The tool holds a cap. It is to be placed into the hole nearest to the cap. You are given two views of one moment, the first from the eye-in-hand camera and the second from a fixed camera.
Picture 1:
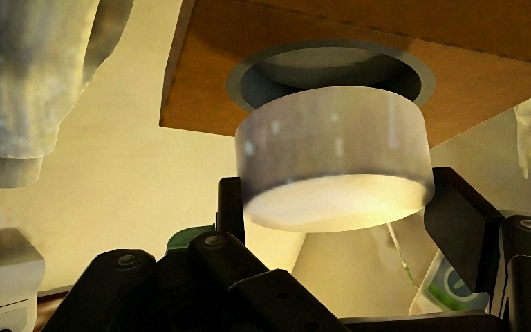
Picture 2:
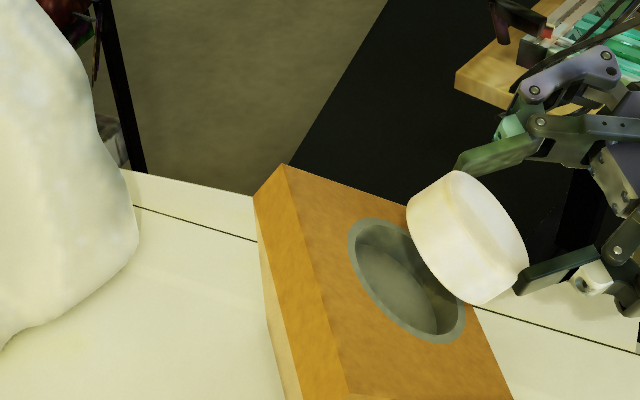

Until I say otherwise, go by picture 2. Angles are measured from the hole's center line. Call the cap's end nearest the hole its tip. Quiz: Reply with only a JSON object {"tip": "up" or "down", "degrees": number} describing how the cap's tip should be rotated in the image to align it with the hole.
{"tip": "down", "degrees": 7.4}

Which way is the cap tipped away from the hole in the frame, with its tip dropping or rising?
rising

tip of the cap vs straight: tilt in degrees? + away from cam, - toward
-3.3°

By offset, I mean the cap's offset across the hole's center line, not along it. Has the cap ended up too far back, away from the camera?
Yes
